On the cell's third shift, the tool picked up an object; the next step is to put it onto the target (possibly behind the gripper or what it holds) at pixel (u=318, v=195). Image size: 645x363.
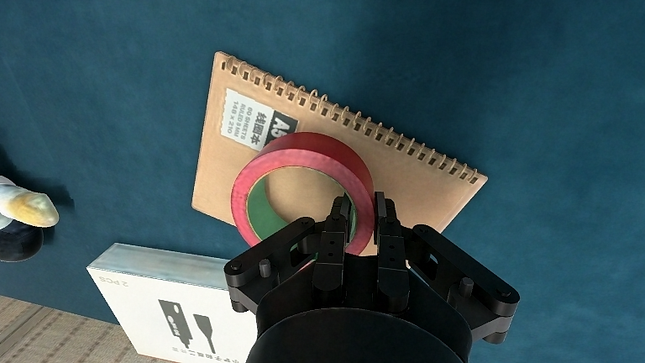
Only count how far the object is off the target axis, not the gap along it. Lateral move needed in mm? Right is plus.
7.7 mm
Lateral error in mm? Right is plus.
-7.7 mm
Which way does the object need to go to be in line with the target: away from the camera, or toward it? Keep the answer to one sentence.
It needs to go away from the camera.
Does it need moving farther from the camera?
Yes.
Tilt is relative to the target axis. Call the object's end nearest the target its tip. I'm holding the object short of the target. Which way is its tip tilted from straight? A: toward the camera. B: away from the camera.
B
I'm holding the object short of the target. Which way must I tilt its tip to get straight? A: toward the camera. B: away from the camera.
A
